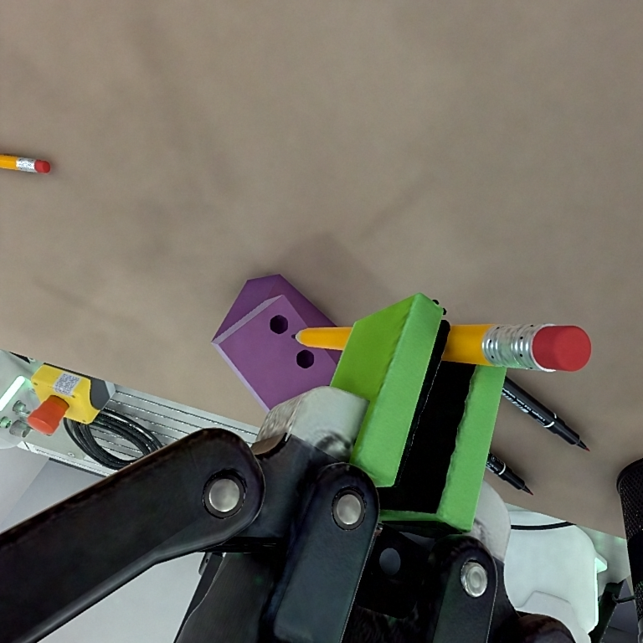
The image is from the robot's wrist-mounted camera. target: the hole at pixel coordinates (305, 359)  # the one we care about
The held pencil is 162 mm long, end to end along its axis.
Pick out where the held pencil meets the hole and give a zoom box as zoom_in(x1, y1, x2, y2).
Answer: zoom_in(200, 280, 320, 400)
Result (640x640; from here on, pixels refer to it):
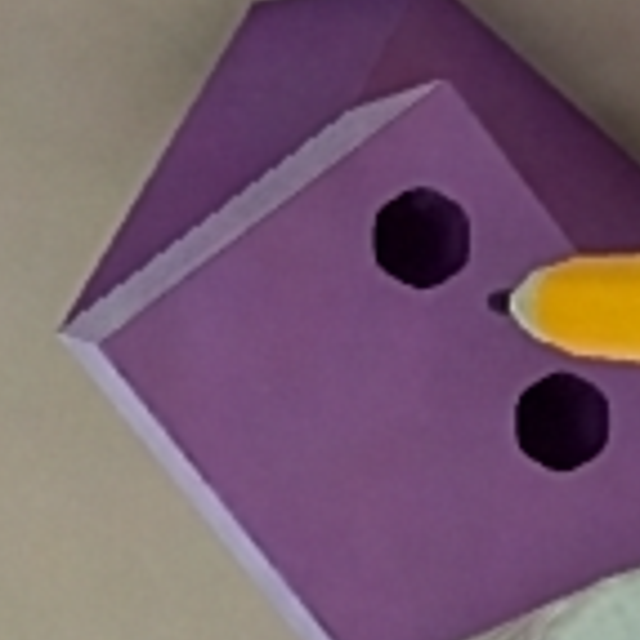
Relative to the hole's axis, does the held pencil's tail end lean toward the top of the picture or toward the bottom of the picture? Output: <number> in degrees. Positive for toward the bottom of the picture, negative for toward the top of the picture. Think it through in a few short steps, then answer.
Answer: Leading end at (494, 301)
30 mm back along its center line: (594, 306)
If it were straight, that would be at (586, 306)
The difference has a component of 0.0 px toward the top of the picture
At about 13.43 px/mm, that's 0.0 / 13.43 = 0.0 mm
Its tail end leans asin(0.0 / 30) = 0° that way
=> 0
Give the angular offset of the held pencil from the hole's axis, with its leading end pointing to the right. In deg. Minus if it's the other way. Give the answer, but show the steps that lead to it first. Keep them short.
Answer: Leading end at (494, 301)
30 mm back along its center line: (594, 306)
If it were straight, that would be at (586, 306)
The difference has a component of 8.9 px to the right
At about 13.05 px/mm, that's 8.9 / 13.05 = 0.7 mm
Its tail end leans asin(0.7 / 30) = 1° that way, so its leading end points to the left
=> -1
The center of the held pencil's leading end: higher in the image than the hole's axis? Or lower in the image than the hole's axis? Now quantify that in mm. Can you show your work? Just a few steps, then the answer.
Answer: Leading end at (494, 301), hole at (562, 421)
Gap along the axis ≈ 7.0 mm
Pushed straight in, it lands at (476, 301)
Its miss has a component of 121.6 px toward the top of the picture
Scale that way ≈ 11.34 px/mm
Offset = 121.6 / 11.34 = 10.7 mm
=> Higher, 10.7 mm
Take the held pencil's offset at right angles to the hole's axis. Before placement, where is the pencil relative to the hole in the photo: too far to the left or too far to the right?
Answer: It's too far to the left.
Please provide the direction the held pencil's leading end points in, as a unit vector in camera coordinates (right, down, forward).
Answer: [-0.30, 0.02, 0.95]
